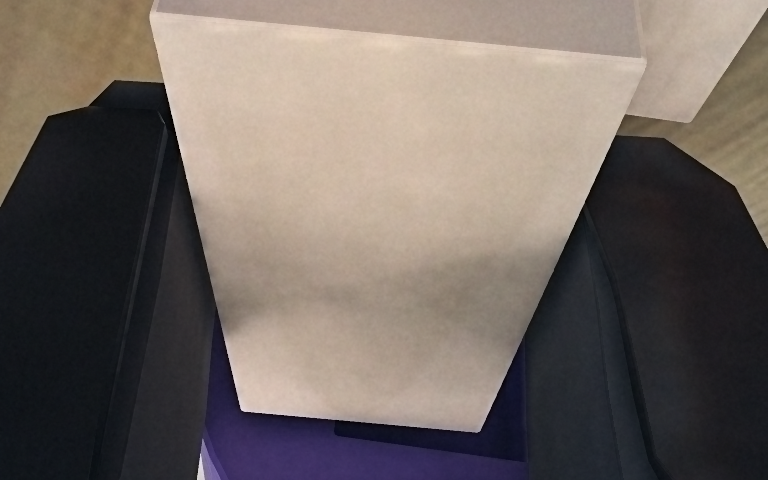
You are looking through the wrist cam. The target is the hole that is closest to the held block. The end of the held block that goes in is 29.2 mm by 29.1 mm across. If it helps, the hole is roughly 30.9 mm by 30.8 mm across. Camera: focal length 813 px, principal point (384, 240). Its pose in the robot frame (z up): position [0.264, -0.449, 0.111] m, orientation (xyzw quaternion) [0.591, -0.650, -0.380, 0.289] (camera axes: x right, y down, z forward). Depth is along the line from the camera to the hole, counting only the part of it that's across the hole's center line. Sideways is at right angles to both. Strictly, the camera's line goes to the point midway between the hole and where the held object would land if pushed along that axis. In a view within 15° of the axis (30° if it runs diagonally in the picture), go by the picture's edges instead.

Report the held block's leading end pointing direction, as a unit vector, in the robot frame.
[-0.98, 0.19, 0.00]

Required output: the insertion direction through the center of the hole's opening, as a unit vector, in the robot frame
[-0.96, 0.27, 0.00]

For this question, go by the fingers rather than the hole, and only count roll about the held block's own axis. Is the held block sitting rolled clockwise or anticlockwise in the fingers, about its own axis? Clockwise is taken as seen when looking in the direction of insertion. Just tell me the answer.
Clockwise

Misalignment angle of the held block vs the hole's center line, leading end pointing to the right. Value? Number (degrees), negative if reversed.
5

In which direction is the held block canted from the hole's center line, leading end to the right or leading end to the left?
Right

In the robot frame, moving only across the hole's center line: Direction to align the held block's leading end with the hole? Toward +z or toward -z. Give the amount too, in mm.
-z, 0.2 mm

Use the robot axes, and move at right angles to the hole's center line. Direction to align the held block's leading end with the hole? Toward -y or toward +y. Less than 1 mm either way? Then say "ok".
-y

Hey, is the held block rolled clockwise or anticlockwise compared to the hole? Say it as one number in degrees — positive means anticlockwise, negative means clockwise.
1

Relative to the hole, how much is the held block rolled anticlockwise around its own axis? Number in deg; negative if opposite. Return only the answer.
1

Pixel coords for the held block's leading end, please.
(370, 316)

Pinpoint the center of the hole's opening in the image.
(459, 342)

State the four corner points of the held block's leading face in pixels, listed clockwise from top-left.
(274, 215), (481, 234), (480, 434), (239, 412)

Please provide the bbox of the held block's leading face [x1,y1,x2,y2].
[239, 215, 481, 434]

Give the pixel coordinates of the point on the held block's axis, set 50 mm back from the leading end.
(398, 23)

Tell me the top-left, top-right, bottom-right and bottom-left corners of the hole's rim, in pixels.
(360, 231), (566, 263), (573, 469), (333, 435)

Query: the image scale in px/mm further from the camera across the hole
6.5

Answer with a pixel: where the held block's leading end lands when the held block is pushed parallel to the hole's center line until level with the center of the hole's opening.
(365, 331)
